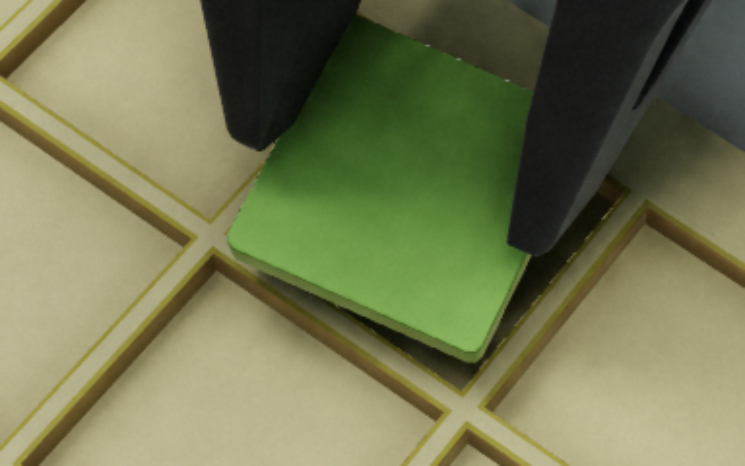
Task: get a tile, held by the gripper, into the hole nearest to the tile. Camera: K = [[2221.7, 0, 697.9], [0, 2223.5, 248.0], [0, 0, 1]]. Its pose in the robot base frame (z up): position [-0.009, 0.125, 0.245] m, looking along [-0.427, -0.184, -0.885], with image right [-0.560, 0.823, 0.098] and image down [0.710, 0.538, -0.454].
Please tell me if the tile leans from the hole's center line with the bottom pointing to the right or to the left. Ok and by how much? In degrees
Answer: 1° right

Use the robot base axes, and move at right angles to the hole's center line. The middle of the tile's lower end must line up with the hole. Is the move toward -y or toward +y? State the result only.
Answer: +y

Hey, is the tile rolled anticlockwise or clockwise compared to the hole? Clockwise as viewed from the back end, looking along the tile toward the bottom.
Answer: anticlockwise

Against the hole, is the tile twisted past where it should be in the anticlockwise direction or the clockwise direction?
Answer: anticlockwise

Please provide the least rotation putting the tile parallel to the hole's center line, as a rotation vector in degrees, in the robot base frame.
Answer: [5, -9, 0]

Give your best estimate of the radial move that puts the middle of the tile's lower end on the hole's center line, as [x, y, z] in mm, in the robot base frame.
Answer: [-2.0, 0.6, 0.0]

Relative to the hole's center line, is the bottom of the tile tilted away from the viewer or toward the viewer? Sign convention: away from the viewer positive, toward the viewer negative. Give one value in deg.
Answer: 10

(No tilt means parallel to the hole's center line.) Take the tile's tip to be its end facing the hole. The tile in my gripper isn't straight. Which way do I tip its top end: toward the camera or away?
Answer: Away from the camera.

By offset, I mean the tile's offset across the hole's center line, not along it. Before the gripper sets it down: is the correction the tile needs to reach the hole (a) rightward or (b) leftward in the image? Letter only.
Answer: a

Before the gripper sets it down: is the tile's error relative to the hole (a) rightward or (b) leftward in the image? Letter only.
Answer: b

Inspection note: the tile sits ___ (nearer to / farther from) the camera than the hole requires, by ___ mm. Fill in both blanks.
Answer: Nearer to, 1.2 mm

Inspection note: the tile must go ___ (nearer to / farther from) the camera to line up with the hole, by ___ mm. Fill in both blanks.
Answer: Farther from, 1.2 mm
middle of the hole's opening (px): [431, 211]
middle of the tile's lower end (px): [411, 192]
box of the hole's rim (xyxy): [231, 46, 624, 390]
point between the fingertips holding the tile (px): [412, 171]
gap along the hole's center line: 6.1 mm
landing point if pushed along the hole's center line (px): [412, 223]
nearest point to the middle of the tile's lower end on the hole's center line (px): [430, 180]
